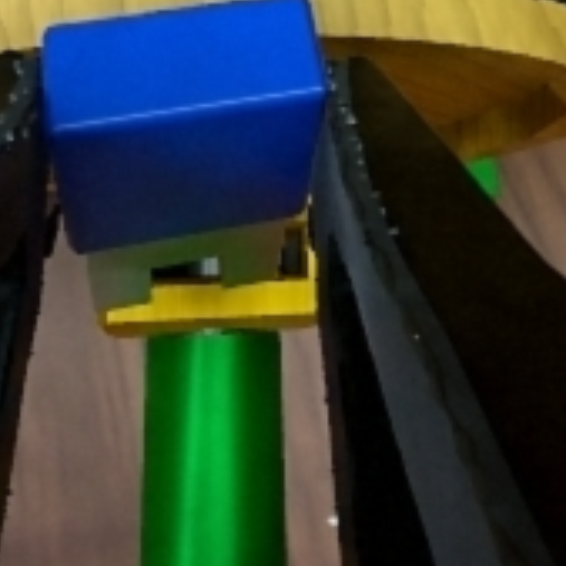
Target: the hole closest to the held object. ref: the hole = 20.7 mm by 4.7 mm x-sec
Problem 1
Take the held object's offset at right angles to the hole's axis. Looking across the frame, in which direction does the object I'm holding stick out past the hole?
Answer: To the left.

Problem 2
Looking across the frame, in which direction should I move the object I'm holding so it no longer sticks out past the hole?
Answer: To the right.

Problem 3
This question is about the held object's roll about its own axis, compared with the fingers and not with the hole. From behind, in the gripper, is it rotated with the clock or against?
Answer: against

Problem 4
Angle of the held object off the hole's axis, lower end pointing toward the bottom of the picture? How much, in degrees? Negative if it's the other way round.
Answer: 15.5

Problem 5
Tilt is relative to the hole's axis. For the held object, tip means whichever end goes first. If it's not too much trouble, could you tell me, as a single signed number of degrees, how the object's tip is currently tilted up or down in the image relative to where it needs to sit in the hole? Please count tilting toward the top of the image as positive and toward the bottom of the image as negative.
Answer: -15.5°

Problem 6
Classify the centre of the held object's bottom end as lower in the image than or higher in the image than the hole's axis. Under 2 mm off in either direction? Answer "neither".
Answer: lower

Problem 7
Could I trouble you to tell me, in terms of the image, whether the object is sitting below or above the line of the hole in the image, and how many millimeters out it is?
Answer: Below, 4.1 mm

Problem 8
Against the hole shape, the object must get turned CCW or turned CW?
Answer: CW

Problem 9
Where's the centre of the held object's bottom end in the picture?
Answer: (185, 287)

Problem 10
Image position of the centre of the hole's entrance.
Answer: (215, 254)

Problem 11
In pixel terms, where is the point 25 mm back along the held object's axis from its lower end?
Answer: (185, 193)

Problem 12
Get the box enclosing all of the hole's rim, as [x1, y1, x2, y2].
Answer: [126, 225, 304, 283]

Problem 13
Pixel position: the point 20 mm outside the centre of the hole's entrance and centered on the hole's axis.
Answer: (219, 238)

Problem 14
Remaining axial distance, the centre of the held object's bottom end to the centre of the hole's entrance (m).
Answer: Hard to tell when looking along the axis: probably 0.0050 to 0.0200 m. A look from the side would help.

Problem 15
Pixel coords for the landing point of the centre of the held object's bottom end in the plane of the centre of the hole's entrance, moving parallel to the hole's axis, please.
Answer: (186, 291)
